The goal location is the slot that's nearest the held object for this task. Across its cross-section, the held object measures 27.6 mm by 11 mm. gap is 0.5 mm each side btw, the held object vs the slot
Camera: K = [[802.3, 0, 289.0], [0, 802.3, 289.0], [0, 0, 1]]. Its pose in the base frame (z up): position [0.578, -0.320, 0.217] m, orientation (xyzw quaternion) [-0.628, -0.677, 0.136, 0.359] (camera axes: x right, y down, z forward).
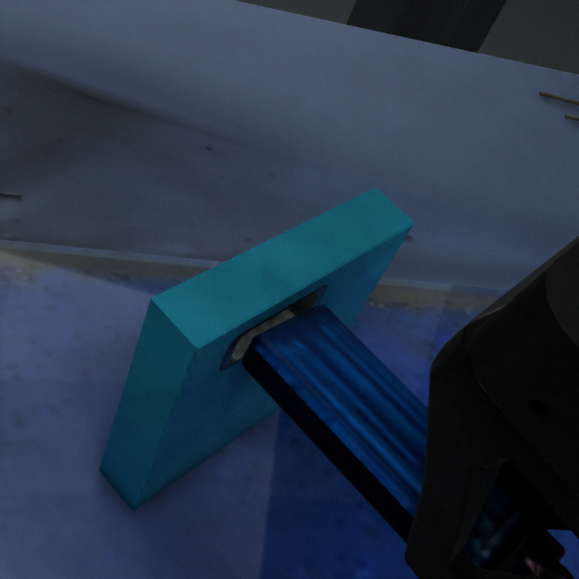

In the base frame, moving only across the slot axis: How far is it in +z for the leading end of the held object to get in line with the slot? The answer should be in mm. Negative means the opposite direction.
0
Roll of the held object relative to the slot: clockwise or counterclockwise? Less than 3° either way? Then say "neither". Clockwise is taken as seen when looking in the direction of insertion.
Clockwise
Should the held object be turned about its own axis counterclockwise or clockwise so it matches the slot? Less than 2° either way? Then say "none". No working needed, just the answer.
Counterclockwise
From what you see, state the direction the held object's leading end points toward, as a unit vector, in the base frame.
[-0.75, -0.67, -0.01]
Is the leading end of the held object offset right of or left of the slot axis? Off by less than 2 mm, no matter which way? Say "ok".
ok
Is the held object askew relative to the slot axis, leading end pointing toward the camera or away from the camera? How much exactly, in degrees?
1° away
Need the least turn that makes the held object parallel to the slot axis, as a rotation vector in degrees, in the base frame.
[0, 0, 1]
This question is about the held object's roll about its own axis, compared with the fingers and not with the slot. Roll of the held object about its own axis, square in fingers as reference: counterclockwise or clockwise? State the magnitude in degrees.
10° clockwise
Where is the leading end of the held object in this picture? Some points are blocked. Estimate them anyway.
[280, 329]
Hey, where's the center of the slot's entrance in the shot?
[275, 326]
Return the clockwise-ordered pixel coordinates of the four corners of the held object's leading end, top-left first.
[250, 334], [322, 298], [306, 324], [234, 362]
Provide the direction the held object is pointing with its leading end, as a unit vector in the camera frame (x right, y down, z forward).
[-0.67, -0.67, 0.32]
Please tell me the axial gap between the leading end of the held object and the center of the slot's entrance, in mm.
1
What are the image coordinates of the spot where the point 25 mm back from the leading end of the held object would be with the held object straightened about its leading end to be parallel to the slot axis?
[352, 403]
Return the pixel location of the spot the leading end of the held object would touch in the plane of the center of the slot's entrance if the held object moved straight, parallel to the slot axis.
[276, 325]
